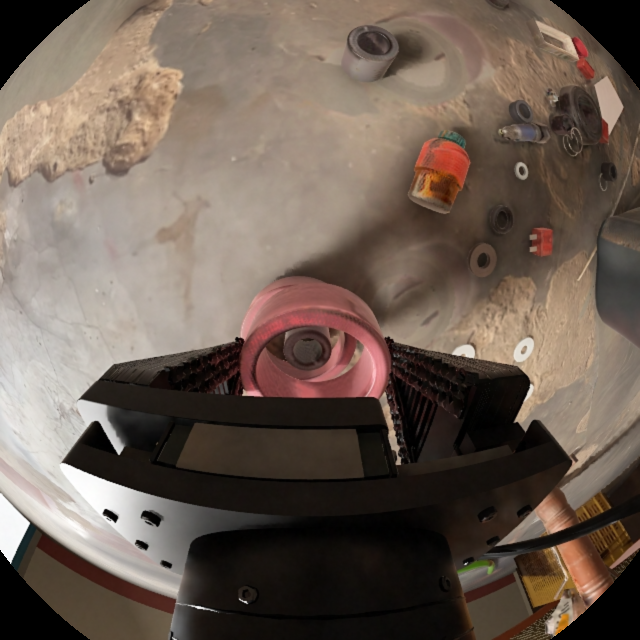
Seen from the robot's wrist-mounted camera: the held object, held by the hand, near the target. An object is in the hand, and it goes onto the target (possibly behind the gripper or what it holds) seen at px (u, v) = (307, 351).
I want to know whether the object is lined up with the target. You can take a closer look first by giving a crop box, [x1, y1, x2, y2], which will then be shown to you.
[220, 250, 400, 430]
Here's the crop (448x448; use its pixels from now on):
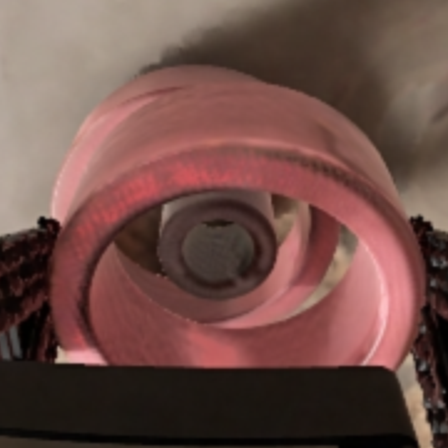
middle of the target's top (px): (218, 252)
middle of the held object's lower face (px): (236, 232)
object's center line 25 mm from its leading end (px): (236, 306)
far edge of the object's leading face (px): (239, 350)
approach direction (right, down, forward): [-0.05, -0.40, 0.91]
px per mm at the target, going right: 4.3
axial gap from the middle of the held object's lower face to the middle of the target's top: 8.1 mm
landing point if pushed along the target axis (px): (235, 215)

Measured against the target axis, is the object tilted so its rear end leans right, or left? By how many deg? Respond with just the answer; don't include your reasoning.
left, 1 deg

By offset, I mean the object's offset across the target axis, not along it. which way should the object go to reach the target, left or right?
left

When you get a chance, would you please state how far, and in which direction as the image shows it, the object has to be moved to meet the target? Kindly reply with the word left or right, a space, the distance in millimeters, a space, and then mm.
left 4.1 mm

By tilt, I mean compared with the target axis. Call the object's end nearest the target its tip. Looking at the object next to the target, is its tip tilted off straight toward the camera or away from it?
Its tip is tilted off toward the camera.

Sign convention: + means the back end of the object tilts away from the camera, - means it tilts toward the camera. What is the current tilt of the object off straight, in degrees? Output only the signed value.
+5

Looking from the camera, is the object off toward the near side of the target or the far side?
Near side
